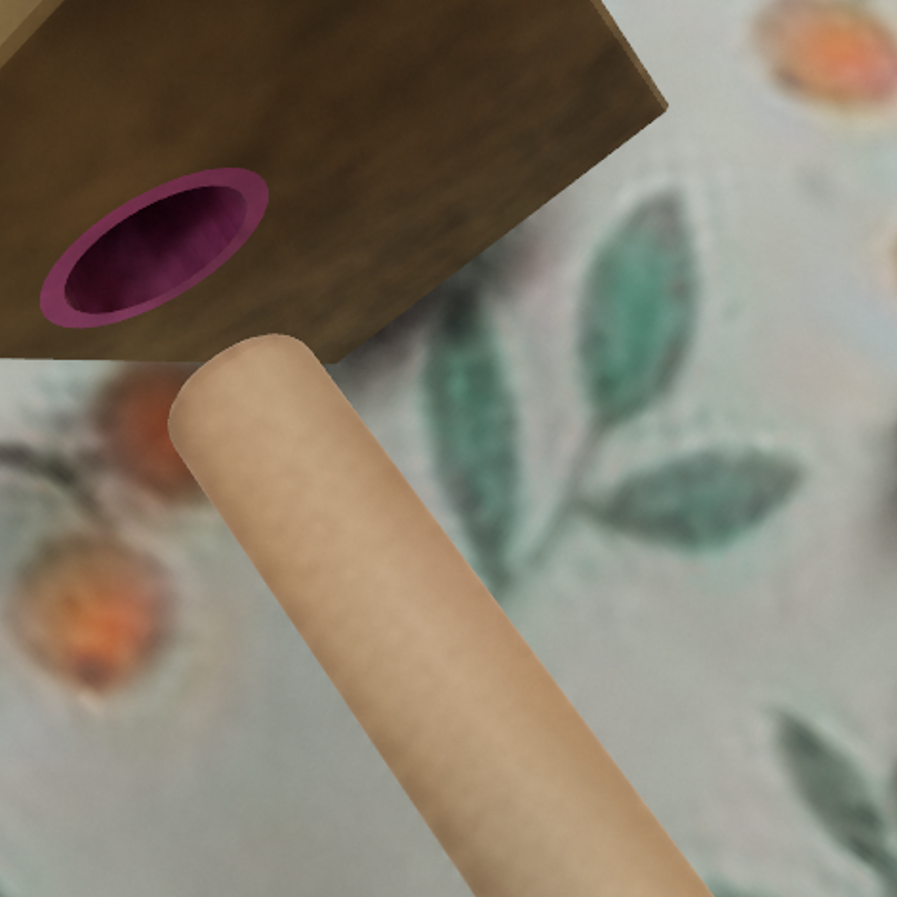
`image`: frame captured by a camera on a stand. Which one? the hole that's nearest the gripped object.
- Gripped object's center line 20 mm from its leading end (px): [342, 539]
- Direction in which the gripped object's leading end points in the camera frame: [-0.56, -0.77, 0.29]
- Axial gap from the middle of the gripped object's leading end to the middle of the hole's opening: 11 mm
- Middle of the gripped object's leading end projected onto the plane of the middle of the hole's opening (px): [161, 269]
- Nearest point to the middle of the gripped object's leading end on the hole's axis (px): [214, 348]

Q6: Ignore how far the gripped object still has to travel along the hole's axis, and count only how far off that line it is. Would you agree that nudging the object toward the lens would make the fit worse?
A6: No

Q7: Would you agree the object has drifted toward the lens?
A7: No

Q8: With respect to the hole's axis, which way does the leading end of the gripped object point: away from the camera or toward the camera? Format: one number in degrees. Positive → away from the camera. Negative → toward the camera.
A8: -1

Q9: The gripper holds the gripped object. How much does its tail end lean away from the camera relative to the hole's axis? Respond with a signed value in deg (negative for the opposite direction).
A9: 1

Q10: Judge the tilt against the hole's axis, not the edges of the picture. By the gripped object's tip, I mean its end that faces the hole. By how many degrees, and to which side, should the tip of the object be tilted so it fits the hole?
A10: 4° to the right
